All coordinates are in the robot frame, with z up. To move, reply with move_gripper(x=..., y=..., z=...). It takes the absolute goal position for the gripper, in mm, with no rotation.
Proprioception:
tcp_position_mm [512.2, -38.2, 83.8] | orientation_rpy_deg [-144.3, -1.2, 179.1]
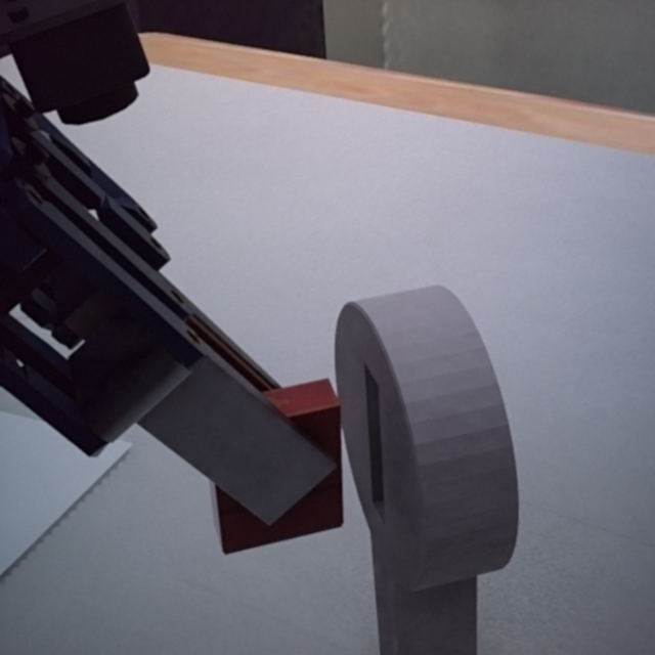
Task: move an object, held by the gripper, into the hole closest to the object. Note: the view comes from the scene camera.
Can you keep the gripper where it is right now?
move_gripper(x=512.2, y=-38.2, z=83.8)
